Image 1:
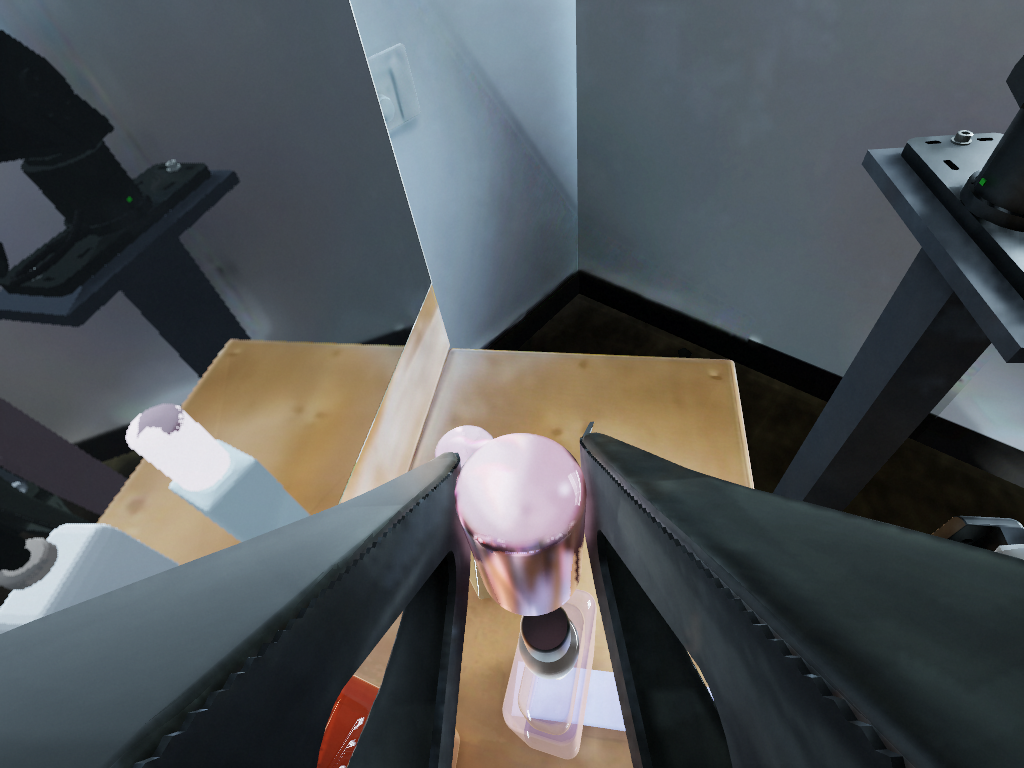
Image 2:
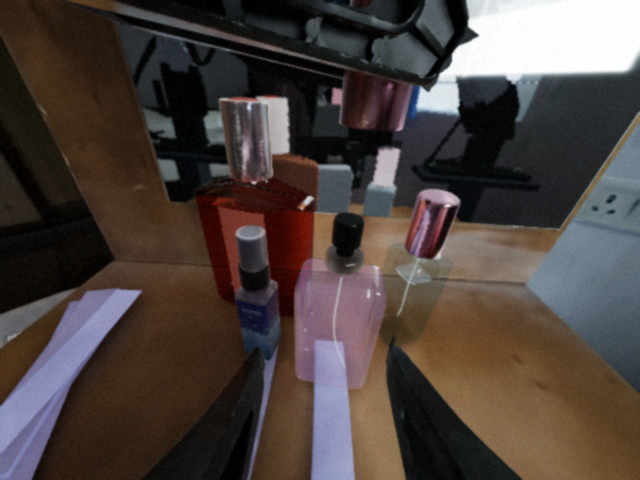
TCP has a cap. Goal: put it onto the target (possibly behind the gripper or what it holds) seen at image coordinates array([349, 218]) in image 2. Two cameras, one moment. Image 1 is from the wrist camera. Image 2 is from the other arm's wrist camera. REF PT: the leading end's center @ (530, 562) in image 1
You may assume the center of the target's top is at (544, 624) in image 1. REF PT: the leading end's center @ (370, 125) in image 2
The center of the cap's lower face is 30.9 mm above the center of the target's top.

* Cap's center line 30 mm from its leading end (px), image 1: (519, 485)
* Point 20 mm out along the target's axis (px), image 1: (539, 597)
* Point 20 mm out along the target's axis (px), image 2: (356, 162)
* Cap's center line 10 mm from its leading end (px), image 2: (376, 86)
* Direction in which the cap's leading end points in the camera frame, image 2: [-0.06, 0.83, 0.55]
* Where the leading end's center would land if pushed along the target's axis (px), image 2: (356, 217)
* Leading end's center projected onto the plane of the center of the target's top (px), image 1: (541, 611)

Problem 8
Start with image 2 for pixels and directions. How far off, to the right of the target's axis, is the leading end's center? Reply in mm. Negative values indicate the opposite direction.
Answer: +2.6

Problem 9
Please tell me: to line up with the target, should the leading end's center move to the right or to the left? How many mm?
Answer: Left, 2.6 mm

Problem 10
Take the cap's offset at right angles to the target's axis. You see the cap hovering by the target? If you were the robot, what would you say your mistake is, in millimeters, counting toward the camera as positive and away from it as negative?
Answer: -1.6 mm
